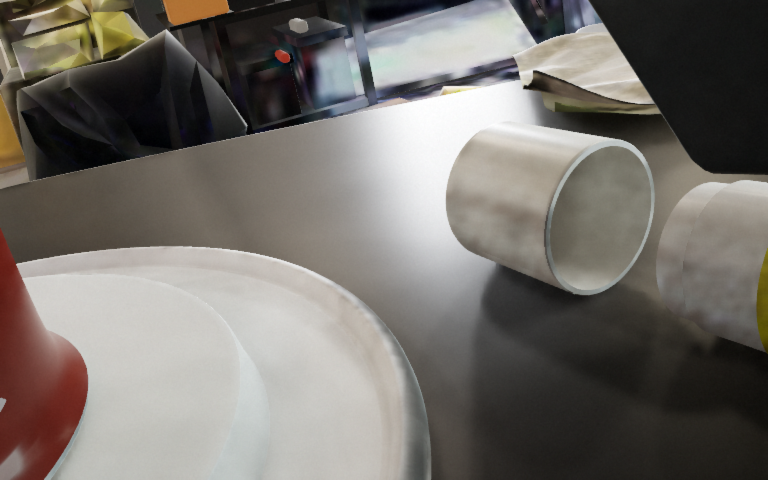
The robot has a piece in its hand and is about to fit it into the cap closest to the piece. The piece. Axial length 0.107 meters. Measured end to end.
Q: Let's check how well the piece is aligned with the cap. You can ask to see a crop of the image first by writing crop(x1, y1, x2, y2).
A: crop(440, 80, 760, 400)
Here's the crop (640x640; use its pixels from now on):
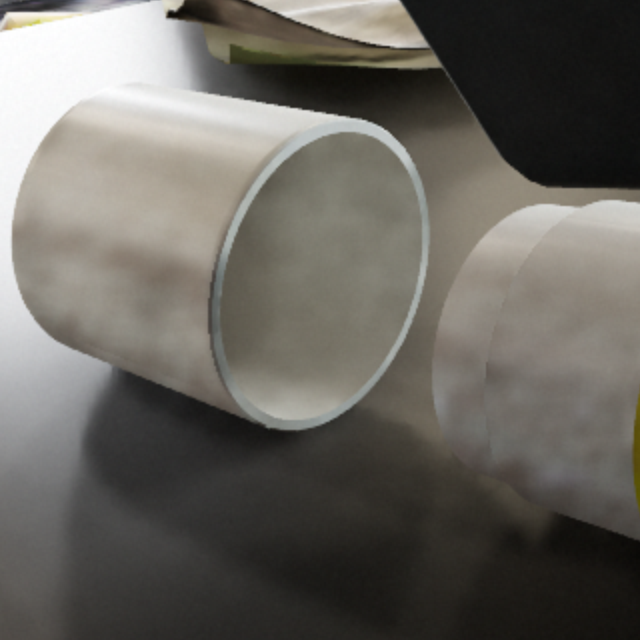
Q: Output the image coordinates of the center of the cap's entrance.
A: (325, 278)
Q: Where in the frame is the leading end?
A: (521, 341)
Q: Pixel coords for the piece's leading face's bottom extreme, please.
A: (483, 474)
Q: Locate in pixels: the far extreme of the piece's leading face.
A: (599, 363)
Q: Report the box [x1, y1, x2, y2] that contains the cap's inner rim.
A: [219, 132, 422, 420]
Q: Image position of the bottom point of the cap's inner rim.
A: (281, 420)
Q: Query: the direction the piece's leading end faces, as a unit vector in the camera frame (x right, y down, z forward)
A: [-0.53, -0.19, 0.83]
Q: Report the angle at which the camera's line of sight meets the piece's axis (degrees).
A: 55°
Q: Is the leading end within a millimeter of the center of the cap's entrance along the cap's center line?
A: No
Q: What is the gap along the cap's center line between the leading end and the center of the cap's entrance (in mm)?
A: 19.8 mm
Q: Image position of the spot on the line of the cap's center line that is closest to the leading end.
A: (506, 330)
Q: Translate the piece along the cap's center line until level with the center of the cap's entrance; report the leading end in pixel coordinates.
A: (340, 289)
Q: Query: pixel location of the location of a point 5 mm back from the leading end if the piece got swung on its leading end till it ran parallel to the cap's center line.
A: (573, 356)
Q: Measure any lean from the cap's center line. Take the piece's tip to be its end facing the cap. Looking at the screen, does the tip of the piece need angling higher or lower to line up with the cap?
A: Higher
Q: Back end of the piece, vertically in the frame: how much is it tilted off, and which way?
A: 3°, up
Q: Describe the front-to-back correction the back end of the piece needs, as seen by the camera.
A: Leaning away from the camera
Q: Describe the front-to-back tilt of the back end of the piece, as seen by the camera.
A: Leaning toward the camera
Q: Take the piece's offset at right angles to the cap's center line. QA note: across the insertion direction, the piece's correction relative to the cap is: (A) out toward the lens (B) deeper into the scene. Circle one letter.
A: A
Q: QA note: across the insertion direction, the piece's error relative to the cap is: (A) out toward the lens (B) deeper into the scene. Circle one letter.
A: B
